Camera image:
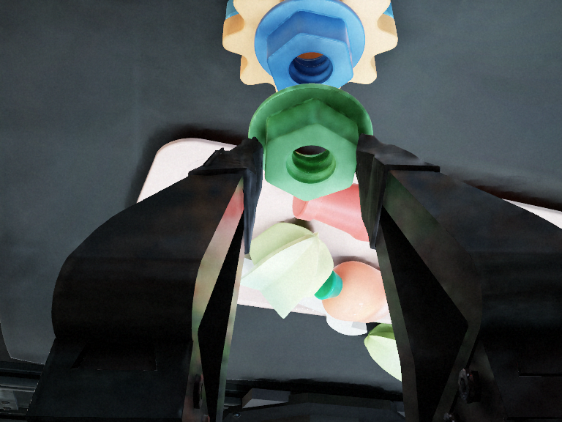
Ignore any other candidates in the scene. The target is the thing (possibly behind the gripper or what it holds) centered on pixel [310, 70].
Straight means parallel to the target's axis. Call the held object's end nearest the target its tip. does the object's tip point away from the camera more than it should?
yes

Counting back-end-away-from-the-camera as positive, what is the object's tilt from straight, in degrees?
-11 degrees

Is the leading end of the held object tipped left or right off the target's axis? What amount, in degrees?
0°

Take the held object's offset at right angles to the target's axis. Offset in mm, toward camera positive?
-2.7 mm

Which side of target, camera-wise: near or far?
Far.

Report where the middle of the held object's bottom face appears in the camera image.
(310, 136)

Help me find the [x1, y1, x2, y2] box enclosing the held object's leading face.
[248, 82, 372, 181]

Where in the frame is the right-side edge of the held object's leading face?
(372, 133)

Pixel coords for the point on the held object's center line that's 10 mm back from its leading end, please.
(310, 159)

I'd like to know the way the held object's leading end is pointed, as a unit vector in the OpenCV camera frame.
[0.02, -0.71, 0.71]

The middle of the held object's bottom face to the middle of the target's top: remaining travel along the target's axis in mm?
23.6 mm

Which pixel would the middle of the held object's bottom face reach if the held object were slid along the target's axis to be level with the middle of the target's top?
(307, 77)

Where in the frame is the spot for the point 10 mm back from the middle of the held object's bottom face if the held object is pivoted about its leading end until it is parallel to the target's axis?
(311, 164)
